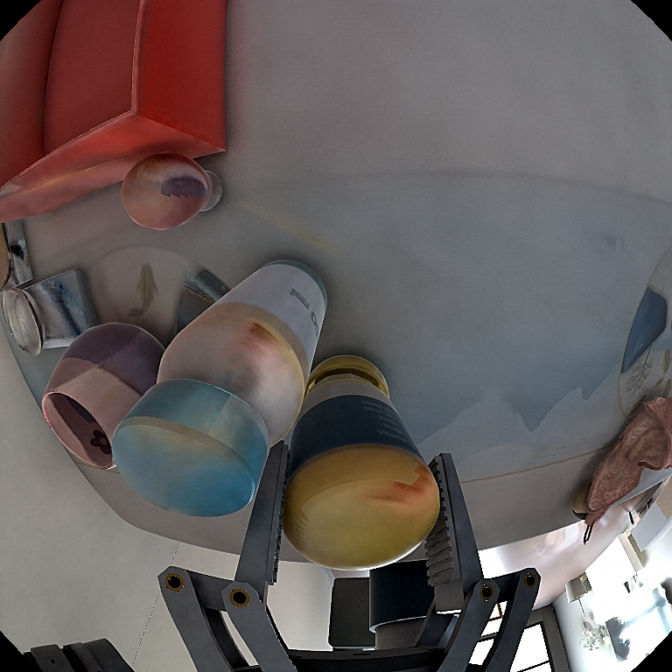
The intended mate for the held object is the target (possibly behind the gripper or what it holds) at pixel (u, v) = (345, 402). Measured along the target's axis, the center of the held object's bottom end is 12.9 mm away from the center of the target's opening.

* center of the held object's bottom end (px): [342, 411]
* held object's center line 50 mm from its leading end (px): [349, 452]
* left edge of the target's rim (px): [305, 400]
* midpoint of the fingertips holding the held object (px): [360, 457]
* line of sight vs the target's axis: 37 degrees
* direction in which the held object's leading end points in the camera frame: [-0.05, -0.20, 0.98]
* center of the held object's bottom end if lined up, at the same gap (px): [345, 413]
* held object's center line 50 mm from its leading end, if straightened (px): [339, 468]
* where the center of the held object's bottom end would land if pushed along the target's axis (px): [343, 400]
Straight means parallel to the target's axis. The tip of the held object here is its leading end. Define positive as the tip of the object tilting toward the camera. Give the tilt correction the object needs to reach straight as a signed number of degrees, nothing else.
13
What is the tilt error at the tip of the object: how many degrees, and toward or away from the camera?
13° away from the camera
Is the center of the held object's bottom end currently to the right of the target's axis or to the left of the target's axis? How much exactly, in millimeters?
left, 1.5 mm
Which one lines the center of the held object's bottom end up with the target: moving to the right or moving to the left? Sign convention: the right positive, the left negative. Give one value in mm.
1.5
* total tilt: 14 degrees
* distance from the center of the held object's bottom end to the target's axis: 2.5 mm
